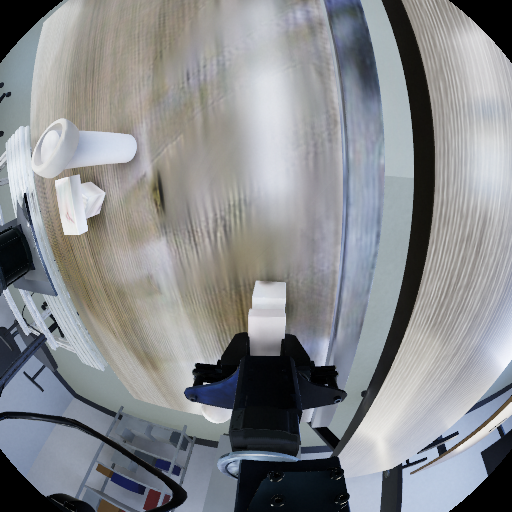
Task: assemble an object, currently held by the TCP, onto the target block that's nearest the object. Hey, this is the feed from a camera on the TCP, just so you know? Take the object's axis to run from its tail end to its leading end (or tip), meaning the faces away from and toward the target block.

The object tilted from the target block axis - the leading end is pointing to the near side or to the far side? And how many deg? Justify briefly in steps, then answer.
Leading end at (265, 338)
10 mm back along its center line: (265, 344)
If it were straight, that would be at (265, 346)
The difference has a component of 1.7 px to the near side
At about 0.79 px/mm, that's 1.7 / 0.79 = 2.2 mm
Its tail end leans asin(2.2 / 10) = 13° that way, so its leading end points to the far side
So: 13 deg to the far side

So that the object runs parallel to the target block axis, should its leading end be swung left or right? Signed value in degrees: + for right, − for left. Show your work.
Leading end at (265, 338)
10 mm back along its center line: (265, 344)
If it were straight, that would be at (265, 346)
The difference has a component of 0.7 px right
At about 1.2 px/mm, that's 0.7 / 1.2 = 0.6 mm
Its tail end leans asin(0.6 / 10) = 3° that way, so its leading end points left
So: 3

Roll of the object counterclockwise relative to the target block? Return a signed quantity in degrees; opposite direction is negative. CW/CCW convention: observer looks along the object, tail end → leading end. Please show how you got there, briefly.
Across its leading end, its midline runs from (249, 338) to (282, 338)
Matched to the target block, that would run from (249, 337) to (282, 338)
So it's rolled about 2° counterclockwise
So: 2

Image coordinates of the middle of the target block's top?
(267, 323)

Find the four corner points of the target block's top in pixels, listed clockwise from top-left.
(252, 297), (286, 299), (280, 345), (251, 343)

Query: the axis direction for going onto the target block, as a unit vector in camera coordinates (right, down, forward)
[0.11, -0.41, 0.91]

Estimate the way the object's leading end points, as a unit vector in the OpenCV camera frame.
[0.04, -0.21, 0.98]

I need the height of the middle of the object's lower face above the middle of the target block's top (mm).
19.8

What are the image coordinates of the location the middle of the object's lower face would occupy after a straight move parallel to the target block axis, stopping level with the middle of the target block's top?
(267, 323)
